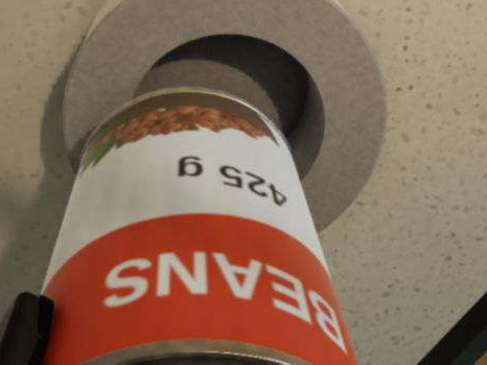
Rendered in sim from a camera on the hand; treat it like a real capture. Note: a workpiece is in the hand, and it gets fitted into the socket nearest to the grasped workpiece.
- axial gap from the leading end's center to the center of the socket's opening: 33.4 mm
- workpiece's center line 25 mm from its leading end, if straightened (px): (187, 230)
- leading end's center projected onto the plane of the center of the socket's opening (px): (188, 144)
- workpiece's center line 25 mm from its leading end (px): (188, 231)
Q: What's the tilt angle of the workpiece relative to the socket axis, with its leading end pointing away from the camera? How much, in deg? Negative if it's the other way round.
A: -0.5
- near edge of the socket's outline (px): (222, 34)
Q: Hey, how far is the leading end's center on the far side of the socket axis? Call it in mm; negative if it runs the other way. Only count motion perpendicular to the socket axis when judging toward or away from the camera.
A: 5.6
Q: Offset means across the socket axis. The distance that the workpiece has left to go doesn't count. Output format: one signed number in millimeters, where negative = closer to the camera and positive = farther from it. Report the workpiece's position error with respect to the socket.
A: 5.6
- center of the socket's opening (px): (226, 129)
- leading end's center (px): (188, 188)
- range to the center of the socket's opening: 24.8 cm
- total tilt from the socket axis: 0.7°
